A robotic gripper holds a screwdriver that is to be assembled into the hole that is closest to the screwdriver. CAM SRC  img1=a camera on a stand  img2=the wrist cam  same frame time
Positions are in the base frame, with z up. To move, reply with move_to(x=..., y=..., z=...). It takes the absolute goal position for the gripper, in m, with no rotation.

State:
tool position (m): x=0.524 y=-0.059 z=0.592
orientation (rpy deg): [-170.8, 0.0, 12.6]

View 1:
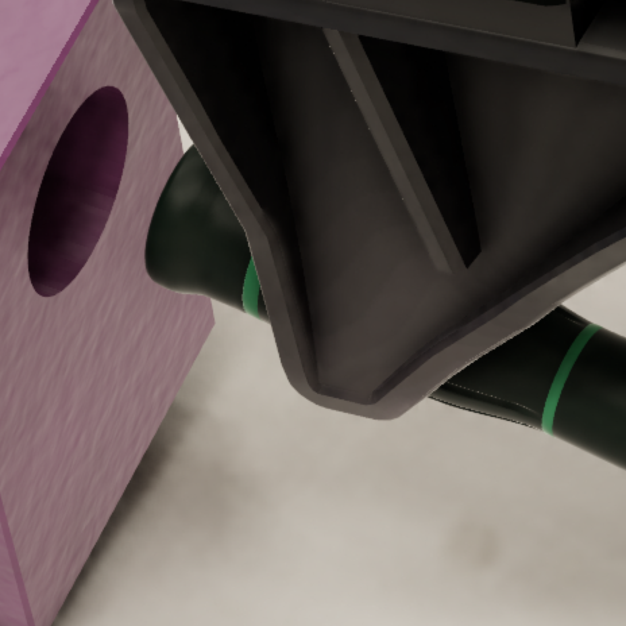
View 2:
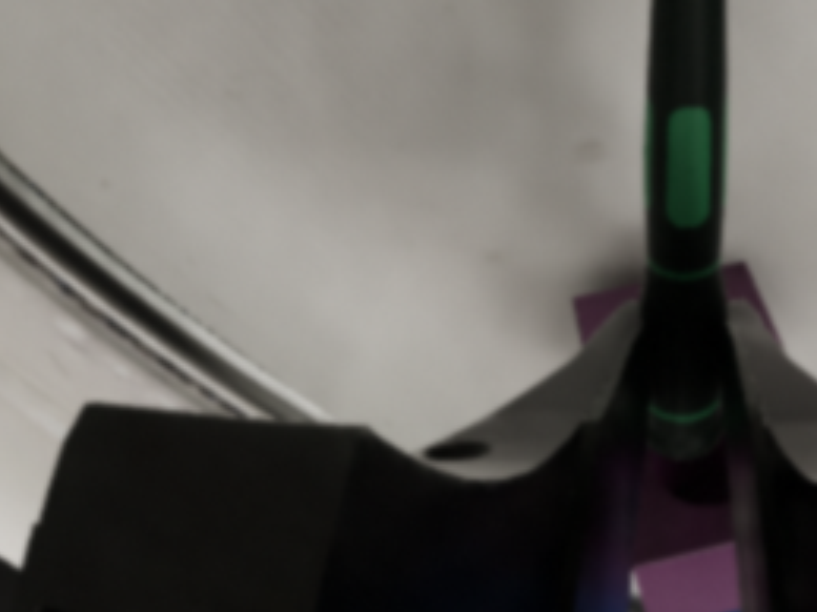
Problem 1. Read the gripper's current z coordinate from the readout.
0.592
